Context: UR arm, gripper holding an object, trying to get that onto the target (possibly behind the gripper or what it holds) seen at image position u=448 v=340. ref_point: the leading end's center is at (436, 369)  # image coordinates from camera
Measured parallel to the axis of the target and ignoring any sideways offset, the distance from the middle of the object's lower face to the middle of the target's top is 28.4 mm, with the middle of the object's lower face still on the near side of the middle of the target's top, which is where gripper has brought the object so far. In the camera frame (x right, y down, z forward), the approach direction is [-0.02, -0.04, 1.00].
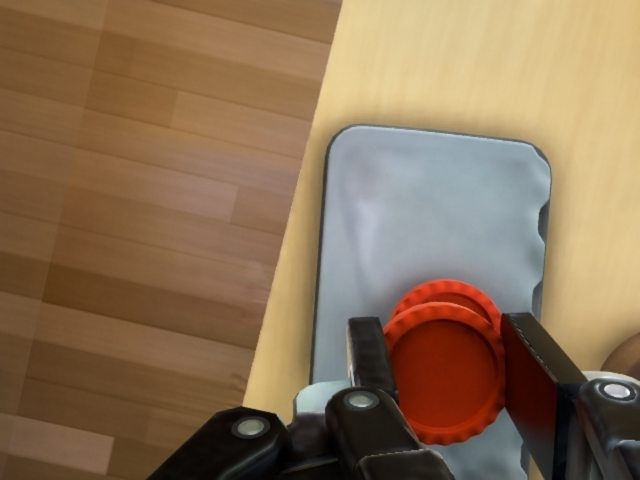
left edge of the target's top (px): (388, 340)
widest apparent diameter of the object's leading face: 138 px
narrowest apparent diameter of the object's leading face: 135 px
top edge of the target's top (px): (448, 280)
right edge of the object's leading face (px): (505, 369)
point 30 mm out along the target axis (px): (473, 363)
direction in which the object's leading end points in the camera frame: [-0.02, -0.06, 1.00]
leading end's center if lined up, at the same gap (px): (472, 361)
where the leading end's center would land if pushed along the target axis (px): (417, 347)
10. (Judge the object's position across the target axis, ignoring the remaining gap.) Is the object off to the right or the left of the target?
It's off to the left.
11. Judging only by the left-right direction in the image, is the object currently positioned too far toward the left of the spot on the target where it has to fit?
Yes
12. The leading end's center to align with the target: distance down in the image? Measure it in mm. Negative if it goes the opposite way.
-1.8
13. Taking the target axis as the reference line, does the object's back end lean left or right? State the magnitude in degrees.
left, 0.1°
